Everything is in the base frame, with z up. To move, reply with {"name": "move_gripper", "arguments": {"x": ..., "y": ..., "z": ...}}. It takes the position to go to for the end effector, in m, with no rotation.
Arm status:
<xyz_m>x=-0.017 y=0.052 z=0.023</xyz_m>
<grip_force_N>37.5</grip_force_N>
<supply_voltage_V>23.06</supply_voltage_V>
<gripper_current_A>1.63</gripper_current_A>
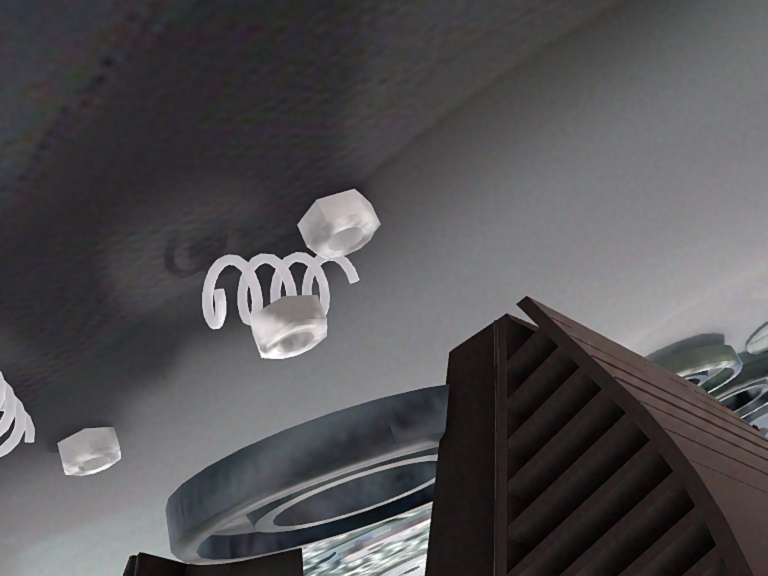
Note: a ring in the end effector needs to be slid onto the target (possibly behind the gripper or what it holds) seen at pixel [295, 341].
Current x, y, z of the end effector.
x=-0.017 y=0.052 z=0.023

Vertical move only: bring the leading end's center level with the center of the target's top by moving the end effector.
{"name": "move_gripper", "arguments": {"x": -0.017, "y": 0.052, "z": 0.008}}
